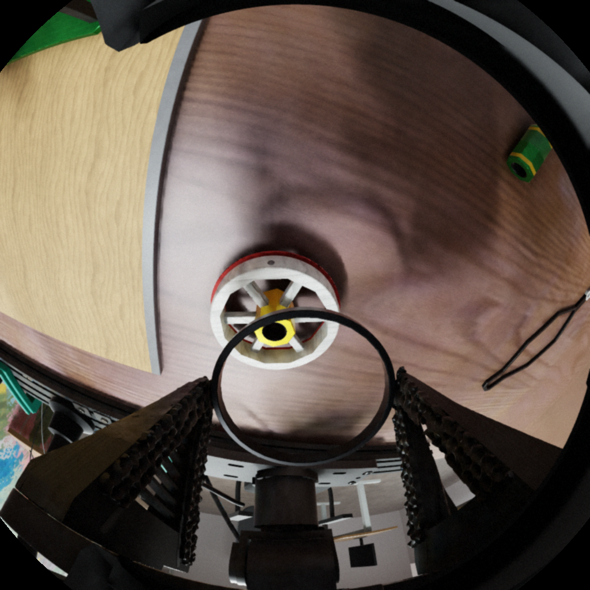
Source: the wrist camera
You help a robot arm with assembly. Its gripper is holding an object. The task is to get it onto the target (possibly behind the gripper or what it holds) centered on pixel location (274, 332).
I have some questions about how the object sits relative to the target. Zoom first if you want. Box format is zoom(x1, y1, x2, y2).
zoom(160, 230, 420, 490)
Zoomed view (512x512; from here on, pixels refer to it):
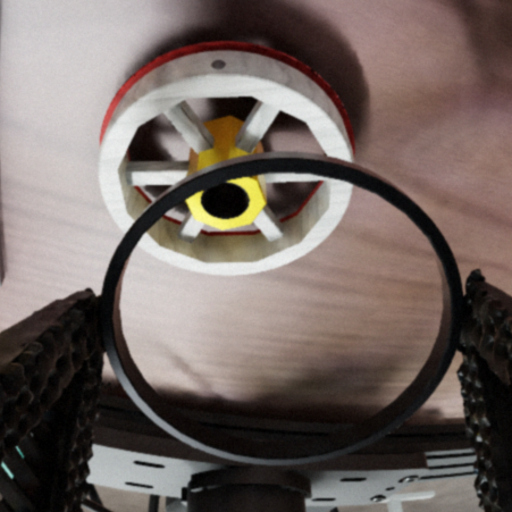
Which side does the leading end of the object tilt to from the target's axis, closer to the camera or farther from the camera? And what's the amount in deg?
farther, 23.2 deg
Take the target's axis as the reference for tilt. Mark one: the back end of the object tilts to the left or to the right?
left
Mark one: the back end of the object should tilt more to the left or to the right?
right
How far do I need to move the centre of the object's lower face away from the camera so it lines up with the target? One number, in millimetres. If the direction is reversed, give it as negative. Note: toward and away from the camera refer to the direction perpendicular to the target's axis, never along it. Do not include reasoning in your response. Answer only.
-5.0
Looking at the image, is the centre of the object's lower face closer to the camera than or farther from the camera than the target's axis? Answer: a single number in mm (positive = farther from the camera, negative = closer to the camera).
+5.0
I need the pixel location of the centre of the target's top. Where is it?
[225, 201]
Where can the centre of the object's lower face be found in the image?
[282, 325]
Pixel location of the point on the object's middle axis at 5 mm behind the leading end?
[283, 338]
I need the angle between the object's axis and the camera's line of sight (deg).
31.4 deg
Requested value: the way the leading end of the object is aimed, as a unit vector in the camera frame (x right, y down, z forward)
[0.00, -0.15, 0.99]
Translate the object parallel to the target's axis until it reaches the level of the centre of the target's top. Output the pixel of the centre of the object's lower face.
[274, 215]
